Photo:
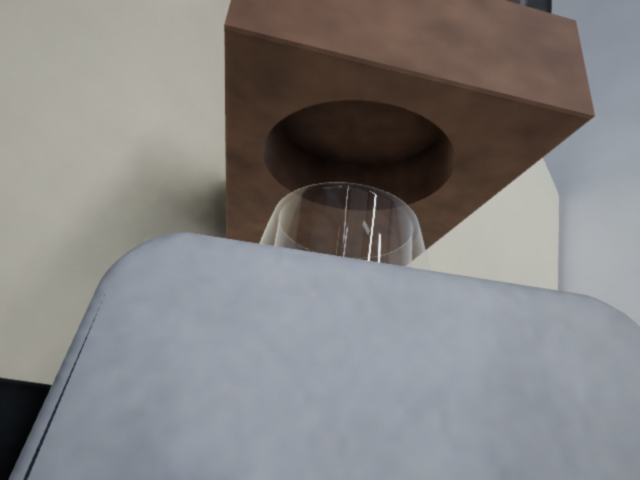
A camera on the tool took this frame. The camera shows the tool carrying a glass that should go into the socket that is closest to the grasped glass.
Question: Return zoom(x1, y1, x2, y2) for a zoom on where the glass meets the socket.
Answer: zoom(230, 0, 540, 310)
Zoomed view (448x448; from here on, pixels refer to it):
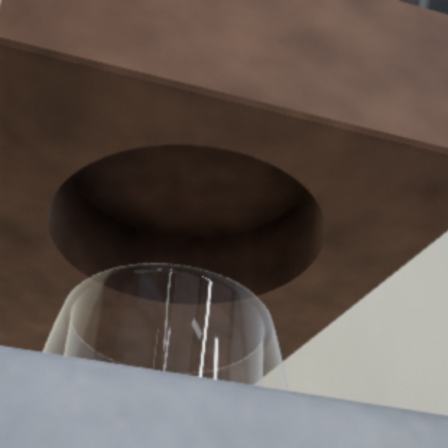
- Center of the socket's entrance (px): [183, 240]
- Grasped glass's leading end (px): [166, 326]
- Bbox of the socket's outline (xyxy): [48, 144, 325, 303]
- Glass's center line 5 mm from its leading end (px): [164, 341]
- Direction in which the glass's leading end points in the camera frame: [0.12, -0.86, 0.49]
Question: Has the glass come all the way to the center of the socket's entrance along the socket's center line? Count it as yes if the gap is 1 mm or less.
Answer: No
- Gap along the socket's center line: 14.6 mm
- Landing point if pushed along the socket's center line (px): [170, 280]
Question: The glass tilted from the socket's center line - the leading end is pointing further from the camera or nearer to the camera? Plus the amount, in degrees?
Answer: Further, 6°
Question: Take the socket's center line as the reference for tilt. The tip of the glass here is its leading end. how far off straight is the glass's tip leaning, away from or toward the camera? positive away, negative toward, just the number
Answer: +6°
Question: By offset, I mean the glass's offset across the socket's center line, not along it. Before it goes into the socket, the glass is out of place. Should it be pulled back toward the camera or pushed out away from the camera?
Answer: Pulled back
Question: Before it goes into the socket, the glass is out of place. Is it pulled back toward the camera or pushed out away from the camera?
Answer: Pushed out
